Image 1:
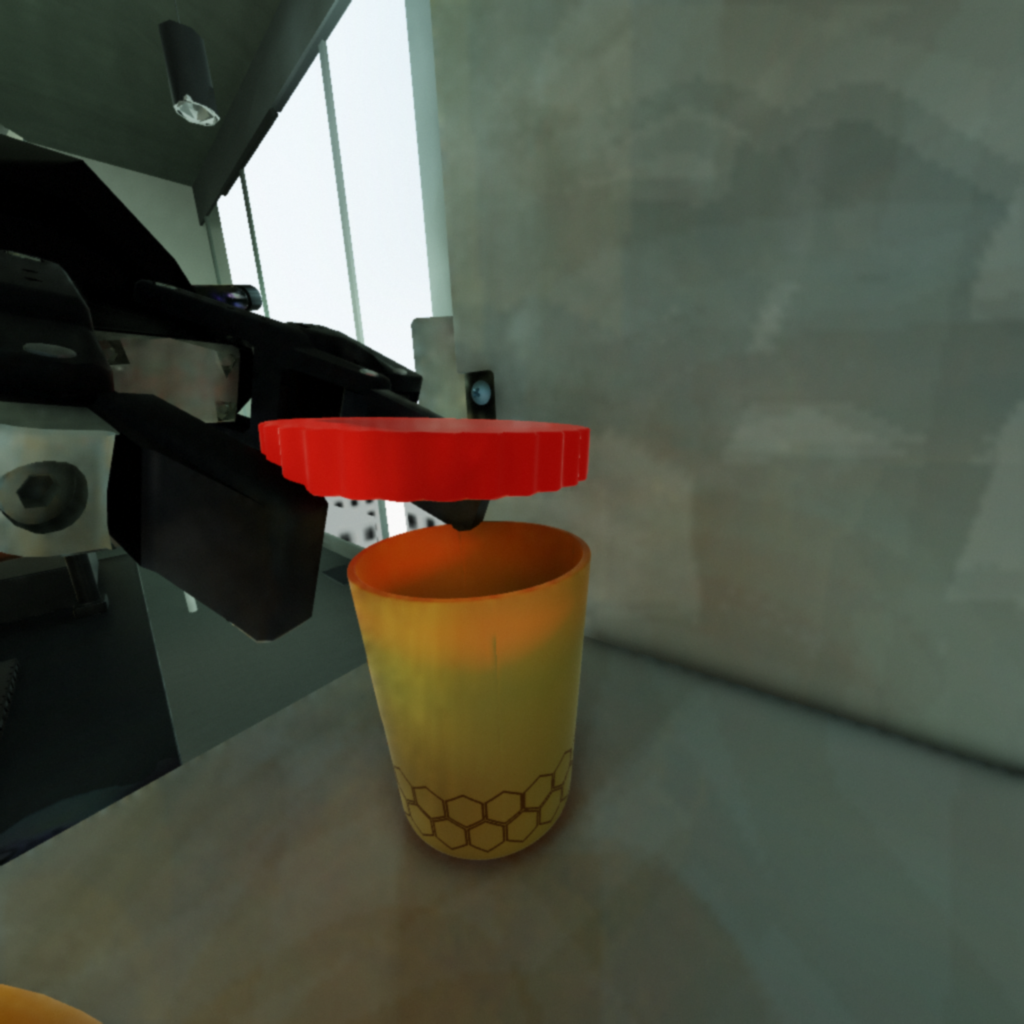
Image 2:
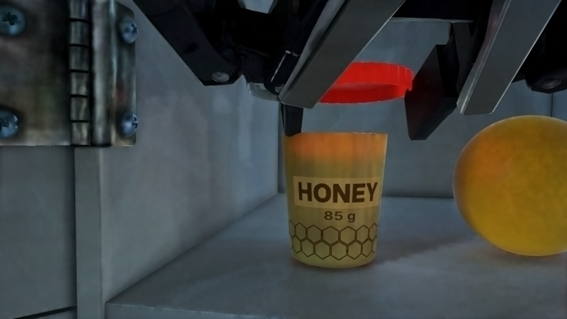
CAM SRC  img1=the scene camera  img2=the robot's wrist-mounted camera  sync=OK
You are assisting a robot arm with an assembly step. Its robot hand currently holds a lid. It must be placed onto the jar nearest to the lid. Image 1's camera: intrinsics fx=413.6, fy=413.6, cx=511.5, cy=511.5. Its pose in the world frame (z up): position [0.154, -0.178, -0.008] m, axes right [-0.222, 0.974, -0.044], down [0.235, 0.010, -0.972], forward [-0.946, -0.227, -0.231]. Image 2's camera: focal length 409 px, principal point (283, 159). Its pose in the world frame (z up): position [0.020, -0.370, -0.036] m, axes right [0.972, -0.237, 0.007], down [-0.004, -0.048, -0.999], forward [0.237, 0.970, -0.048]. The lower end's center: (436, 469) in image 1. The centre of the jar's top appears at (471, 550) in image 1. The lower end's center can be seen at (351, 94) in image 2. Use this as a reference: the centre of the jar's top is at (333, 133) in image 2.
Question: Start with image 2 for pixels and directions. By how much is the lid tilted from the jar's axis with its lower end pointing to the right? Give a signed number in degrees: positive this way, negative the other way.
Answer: 1

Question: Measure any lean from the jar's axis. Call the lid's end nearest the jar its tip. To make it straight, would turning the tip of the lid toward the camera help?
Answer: No

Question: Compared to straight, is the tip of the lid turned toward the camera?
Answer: Yes

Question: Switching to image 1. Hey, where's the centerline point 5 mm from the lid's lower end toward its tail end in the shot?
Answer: (436, 439)

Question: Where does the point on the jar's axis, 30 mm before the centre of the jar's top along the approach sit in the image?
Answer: (460, 387)

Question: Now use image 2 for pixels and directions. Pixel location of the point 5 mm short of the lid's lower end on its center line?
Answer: (351, 83)

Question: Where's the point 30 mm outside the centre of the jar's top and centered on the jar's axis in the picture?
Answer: (334, 63)

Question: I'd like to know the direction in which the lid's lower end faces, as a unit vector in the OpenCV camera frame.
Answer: [0.01, 1.00, -0.02]

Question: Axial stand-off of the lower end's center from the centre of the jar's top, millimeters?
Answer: 16.6 mm

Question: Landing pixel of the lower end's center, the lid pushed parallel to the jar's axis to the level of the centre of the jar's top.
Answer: (351, 133)

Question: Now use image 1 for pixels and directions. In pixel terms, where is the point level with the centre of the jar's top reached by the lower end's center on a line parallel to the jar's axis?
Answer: (444, 562)

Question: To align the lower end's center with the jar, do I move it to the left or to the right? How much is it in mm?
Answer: 5.1 mm right

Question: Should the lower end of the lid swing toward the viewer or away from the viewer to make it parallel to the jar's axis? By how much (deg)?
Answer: 2° toward
